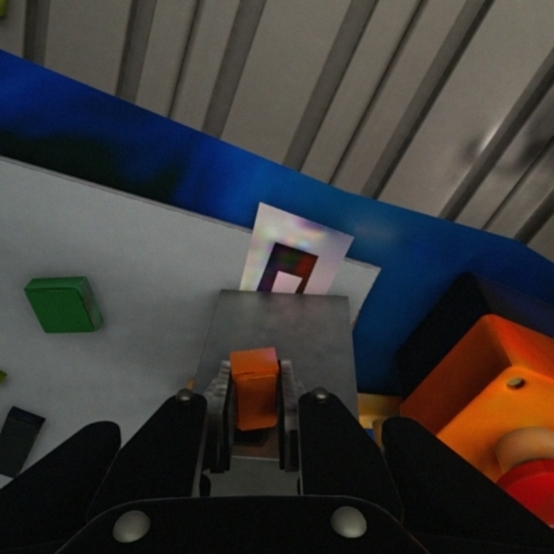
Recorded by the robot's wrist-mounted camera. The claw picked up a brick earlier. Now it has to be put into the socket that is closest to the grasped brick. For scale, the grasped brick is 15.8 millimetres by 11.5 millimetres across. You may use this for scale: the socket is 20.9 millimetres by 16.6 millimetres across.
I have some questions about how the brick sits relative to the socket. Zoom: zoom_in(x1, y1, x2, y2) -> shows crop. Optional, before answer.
zoom_in(190, 340, 330, 480)
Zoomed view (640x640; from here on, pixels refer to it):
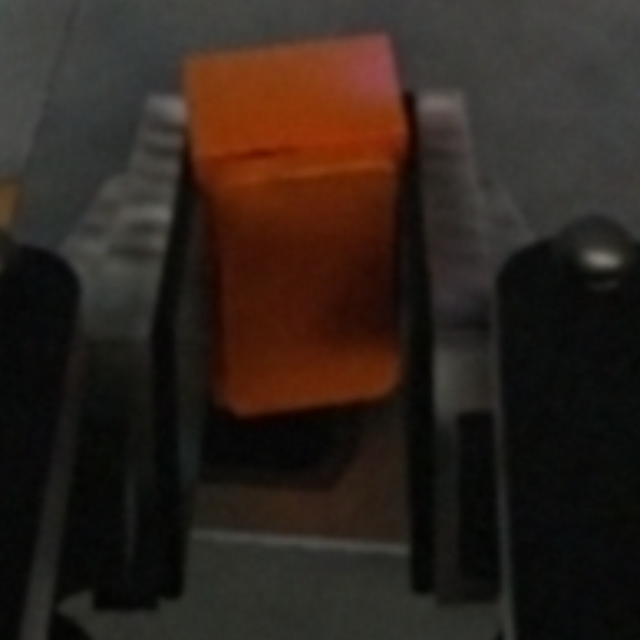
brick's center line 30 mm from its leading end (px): [295, 118]

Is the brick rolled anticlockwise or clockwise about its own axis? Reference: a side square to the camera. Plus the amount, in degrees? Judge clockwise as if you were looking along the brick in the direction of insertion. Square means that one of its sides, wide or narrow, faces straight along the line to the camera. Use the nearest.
anticlockwise, 5.6 degrees
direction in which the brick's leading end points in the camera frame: [-0.01, 0.78, 0.62]

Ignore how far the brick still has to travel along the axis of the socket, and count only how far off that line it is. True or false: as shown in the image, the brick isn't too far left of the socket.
True
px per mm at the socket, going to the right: 11.9
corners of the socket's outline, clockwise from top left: [111, 292], [347, 308], [328, 472], [72, 453]
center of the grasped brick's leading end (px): [303, 355]
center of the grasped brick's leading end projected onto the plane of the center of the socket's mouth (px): [304, 377]
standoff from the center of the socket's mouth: 2.9 mm

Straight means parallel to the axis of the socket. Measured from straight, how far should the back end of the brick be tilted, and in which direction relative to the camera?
3.9°, away from the camera

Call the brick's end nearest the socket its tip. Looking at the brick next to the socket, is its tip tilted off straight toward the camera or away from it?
Its tip is tilted off away from the camera.
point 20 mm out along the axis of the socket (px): [206, 216]

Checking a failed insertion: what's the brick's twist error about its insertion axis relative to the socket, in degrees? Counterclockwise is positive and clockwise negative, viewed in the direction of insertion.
13.8°

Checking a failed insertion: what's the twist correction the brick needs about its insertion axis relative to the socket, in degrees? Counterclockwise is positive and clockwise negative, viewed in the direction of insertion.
-13.8°
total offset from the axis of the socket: 7.5 mm
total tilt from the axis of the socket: 4.0 degrees
